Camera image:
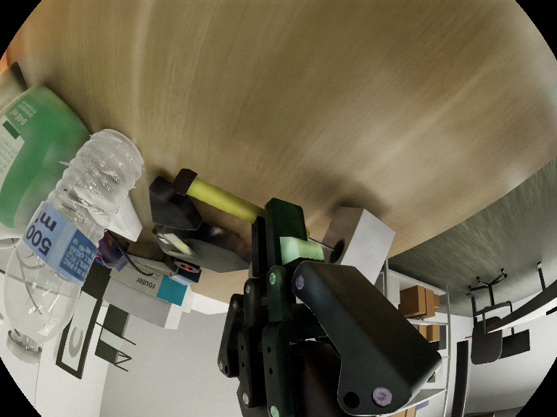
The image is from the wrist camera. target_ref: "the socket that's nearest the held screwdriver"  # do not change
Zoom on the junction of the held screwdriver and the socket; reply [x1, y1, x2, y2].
[270, 200, 370, 300]
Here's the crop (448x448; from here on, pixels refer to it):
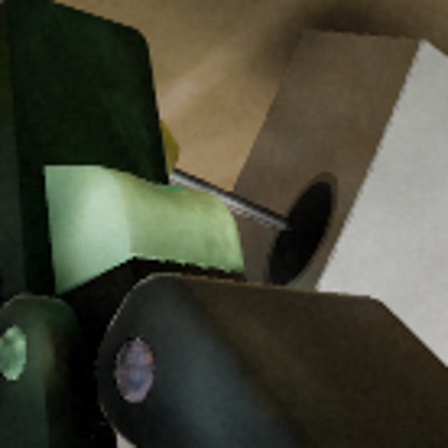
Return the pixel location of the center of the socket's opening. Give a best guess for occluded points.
(300, 233)
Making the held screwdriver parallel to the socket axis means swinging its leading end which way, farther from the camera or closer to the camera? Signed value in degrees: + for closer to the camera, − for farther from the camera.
3
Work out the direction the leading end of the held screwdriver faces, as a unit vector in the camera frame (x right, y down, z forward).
[0.82, 0.41, 0.41]
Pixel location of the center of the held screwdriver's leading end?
(291, 228)
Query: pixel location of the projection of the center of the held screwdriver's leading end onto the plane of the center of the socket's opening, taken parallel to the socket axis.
(292, 228)
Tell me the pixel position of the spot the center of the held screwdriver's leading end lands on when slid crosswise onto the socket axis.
(300, 233)
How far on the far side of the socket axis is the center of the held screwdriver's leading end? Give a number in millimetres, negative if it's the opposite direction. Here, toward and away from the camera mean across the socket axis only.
2.6
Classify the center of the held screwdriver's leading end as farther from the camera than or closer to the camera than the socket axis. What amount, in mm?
2.6 mm farther
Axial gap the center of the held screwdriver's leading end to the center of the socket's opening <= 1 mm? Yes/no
Yes
